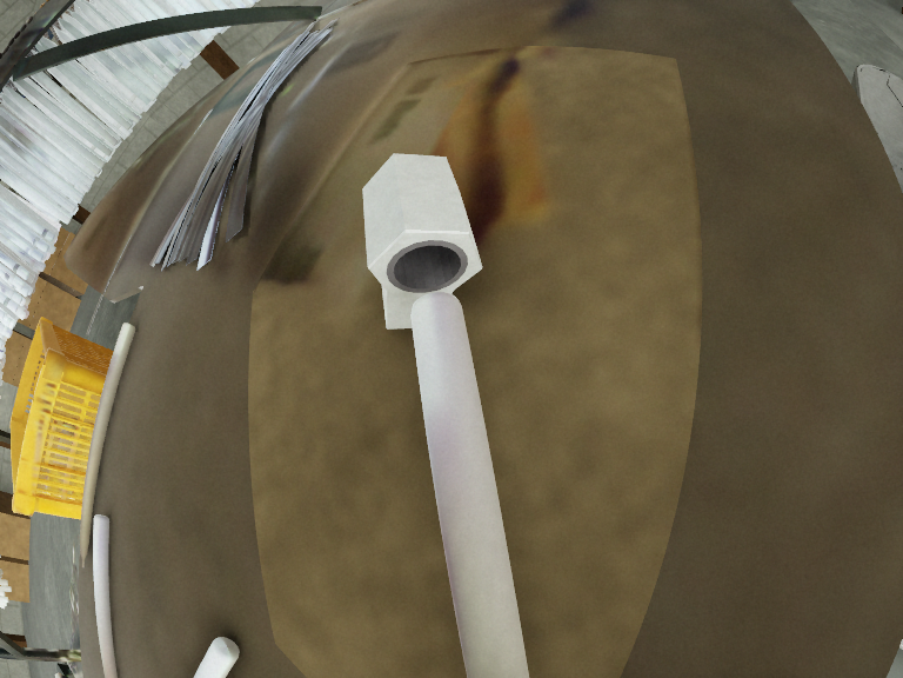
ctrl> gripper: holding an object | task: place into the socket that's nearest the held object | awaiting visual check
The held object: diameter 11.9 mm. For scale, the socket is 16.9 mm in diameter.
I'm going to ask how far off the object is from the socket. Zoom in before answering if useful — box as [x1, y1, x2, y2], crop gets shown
[220, 180, 560, 520]
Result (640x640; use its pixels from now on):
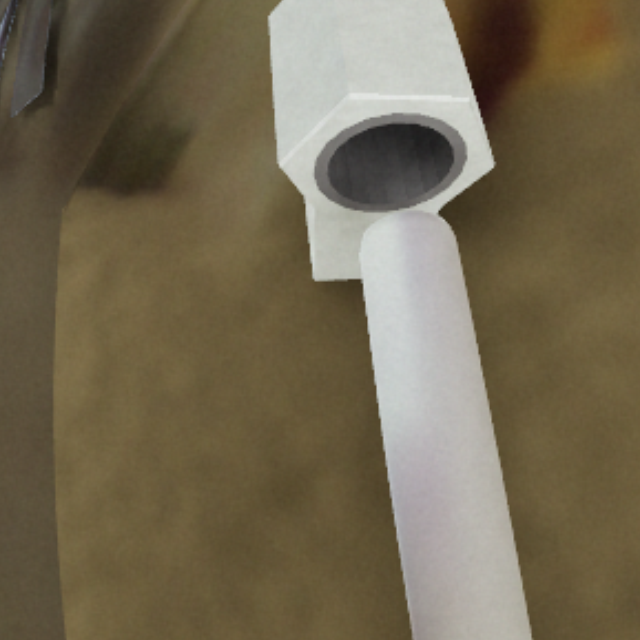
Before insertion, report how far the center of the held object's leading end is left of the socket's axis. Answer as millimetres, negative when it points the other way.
-0.2
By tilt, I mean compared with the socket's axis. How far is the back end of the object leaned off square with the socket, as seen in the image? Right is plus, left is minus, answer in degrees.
-2°
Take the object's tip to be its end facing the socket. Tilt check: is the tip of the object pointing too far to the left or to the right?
right
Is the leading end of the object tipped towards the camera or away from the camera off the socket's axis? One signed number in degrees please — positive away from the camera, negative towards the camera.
+2
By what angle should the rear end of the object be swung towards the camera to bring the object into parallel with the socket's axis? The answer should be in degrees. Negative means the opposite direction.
-2
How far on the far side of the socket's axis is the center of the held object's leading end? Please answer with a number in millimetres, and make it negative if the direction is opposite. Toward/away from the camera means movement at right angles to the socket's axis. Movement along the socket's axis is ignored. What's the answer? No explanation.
-0.6
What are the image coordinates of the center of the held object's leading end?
(405, 233)
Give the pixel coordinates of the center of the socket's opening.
(391, 166)
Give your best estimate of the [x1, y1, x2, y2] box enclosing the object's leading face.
[360, 204, 450, 259]
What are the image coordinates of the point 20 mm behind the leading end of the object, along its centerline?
(429, 381)
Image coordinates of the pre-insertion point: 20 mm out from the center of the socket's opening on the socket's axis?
(416, 298)
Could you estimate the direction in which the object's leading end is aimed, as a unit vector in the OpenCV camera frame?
[-0.15, -0.86, 0.50]
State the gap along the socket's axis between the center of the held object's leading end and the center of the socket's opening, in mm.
11.1
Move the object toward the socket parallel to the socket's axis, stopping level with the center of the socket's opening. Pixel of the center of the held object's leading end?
(392, 163)
